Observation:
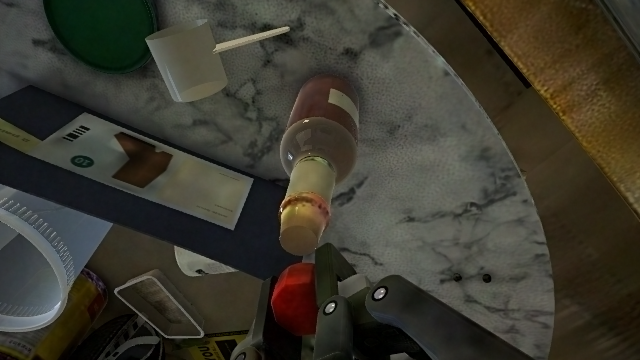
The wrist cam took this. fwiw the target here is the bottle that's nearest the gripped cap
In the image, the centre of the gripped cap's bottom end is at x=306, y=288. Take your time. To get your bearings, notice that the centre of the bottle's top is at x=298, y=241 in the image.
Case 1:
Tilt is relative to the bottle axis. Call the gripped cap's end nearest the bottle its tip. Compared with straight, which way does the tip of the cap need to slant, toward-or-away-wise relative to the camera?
Toward the camera

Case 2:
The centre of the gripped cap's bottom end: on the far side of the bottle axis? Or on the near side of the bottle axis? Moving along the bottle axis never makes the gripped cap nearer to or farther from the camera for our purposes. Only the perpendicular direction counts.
Far side

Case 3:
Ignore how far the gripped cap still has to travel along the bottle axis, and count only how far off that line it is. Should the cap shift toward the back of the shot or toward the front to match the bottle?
Toward the front
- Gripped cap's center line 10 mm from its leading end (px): x=304, y=303
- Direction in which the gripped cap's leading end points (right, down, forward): [0.06, -0.33, 0.94]
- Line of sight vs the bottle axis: 40 deg
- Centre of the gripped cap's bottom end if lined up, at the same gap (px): x=289, y=282
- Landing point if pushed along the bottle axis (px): x=313, y=246
